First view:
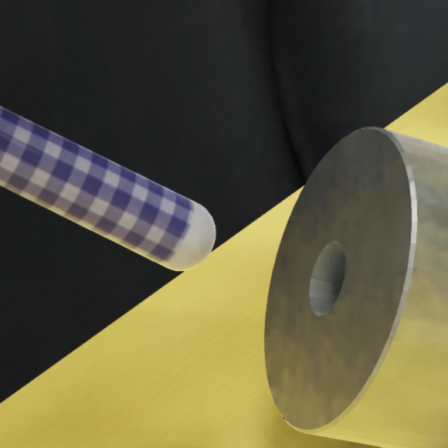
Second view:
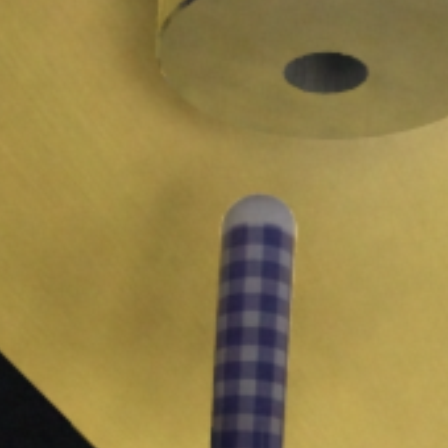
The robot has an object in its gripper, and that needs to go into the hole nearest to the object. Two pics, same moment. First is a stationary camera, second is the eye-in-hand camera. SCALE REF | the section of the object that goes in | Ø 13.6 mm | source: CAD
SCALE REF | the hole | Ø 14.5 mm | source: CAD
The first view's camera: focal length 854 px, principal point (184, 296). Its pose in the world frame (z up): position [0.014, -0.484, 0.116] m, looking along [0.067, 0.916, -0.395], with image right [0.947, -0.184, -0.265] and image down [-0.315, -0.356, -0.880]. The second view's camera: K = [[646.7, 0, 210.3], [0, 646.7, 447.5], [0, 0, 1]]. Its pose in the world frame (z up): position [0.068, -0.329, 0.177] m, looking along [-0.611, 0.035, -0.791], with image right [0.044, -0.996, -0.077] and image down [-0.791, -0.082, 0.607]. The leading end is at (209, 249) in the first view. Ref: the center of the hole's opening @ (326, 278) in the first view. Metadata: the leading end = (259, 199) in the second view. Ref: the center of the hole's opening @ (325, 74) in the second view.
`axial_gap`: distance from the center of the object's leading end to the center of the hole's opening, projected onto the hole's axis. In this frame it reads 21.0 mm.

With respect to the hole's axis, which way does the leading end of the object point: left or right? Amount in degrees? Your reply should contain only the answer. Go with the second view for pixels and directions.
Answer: 2° left
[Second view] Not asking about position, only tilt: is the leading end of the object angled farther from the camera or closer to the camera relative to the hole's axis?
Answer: Farther
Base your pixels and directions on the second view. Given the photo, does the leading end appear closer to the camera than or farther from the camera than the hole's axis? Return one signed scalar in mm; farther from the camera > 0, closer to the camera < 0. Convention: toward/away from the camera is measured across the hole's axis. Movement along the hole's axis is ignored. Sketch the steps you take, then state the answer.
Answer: The second view: leading end at (259, 199), hole at (325, 74)
The first view: leading end at (209, 249), hole at (326, 278)
Let g be the gap along the axis, d the offset away from the second view's camera, and s the offset to the right in the second view
s ≈ -9.6 mm
In the second view it looks 19.6 mm out along the axis: 0.91 g + 0.42 d + 0.02 s = 19.6
In the first view it looks -0.2 mm across the axis (down is positive): 0.98 d + 0.2 s = -0.2
Solving: g = 20.9 mm, d = 1.8 mm
Answer: +1.8
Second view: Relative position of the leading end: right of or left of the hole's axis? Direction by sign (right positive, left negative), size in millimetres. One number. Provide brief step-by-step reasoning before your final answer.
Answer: Leading end at (259, 199), hole at (325, 74)
Gap along the axis ≈ 21.0 mm
Pushed straight in, it lands at (270, 77)
Its miss has a component of 55.0 px left
Scale that way ≈ 5.75 px/mm
Offset = 55.0 / 5.75 = 9.6 mm
Answer: -9.6
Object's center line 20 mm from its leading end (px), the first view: (119, 203)
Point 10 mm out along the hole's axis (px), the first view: (278, 267)
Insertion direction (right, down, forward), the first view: [0.94, 0.21, 0.27]
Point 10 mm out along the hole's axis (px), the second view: (320, 134)
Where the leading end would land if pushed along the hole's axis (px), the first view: (307, 272)
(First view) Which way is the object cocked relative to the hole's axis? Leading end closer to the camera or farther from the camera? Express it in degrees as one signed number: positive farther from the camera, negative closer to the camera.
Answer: +5
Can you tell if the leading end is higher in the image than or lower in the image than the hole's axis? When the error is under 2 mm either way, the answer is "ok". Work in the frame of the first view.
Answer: ok
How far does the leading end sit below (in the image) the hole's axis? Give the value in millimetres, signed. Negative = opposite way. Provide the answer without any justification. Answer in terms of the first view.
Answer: -0.2
